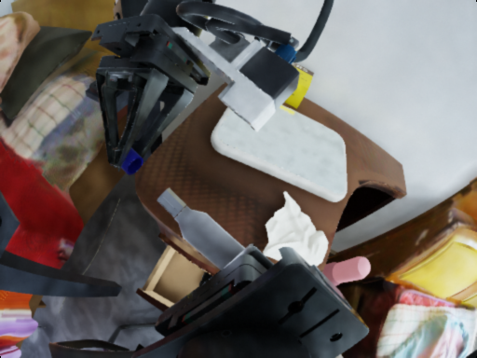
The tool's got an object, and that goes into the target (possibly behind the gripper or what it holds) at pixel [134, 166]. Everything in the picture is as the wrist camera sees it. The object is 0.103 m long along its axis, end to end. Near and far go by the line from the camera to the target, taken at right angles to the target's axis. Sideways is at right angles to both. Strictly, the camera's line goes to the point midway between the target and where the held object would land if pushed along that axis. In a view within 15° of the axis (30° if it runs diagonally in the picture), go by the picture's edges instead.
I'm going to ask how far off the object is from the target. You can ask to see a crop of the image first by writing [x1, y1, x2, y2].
[80, 120, 200, 240]
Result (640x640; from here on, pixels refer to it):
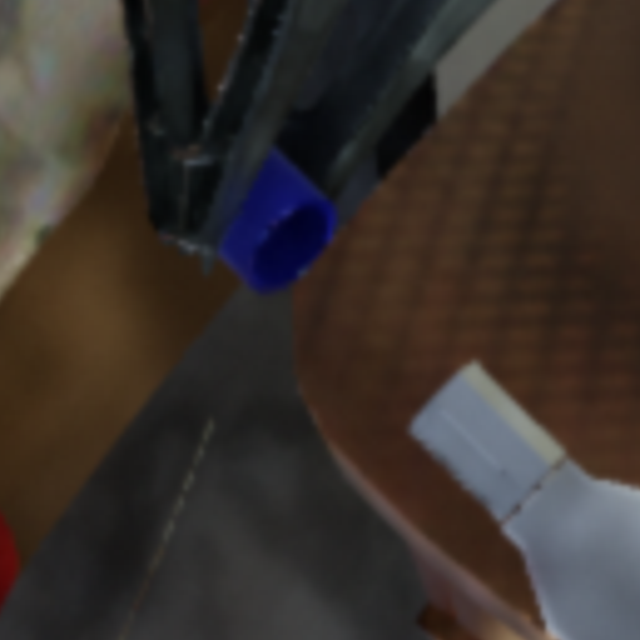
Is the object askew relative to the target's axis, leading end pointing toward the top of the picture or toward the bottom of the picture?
up
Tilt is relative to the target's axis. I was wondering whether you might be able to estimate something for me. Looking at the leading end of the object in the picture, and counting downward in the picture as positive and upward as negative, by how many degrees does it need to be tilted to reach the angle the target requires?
+2°
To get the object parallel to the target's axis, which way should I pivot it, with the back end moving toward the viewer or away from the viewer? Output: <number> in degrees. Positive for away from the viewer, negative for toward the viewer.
-13
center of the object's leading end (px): [441, 396]
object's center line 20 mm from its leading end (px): [543, 496]
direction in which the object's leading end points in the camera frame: [-0.71, -0.70, -0.10]
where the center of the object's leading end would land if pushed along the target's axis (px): [290, 247]
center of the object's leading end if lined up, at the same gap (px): [442, 394]
